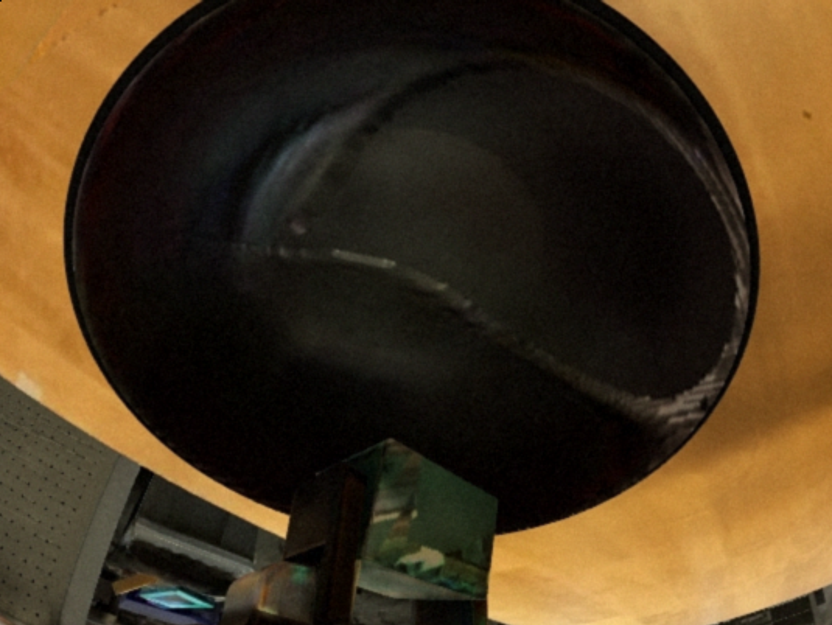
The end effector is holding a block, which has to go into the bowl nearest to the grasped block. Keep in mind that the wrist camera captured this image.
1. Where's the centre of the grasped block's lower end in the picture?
[402, 484]
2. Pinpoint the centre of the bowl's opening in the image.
[387, 381]
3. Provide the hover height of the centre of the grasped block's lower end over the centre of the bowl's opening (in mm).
6
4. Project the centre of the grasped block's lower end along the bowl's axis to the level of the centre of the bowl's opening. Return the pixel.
[404, 465]
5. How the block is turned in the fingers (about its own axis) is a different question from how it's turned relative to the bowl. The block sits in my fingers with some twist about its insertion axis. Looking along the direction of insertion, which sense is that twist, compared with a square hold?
Counterclockwise
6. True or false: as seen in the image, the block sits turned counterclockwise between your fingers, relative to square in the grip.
True
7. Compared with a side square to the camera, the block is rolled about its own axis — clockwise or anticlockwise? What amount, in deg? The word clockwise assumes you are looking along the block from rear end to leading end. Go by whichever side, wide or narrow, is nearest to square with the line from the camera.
33° clockwise
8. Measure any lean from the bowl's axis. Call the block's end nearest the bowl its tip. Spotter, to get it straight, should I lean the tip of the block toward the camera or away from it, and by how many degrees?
Away from the camera, 9°
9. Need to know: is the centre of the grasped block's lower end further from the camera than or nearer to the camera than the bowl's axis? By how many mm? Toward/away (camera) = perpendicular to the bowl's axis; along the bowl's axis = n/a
33 mm further
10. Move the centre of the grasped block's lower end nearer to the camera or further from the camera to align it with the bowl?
nearer
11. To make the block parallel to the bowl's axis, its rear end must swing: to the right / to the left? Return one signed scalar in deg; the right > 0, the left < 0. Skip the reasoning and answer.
6
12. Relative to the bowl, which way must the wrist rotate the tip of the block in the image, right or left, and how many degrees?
Left, 6 degrees
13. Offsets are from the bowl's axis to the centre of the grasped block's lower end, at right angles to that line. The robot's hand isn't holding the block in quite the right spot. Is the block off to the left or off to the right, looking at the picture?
It's off to the right.
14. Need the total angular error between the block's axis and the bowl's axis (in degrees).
11
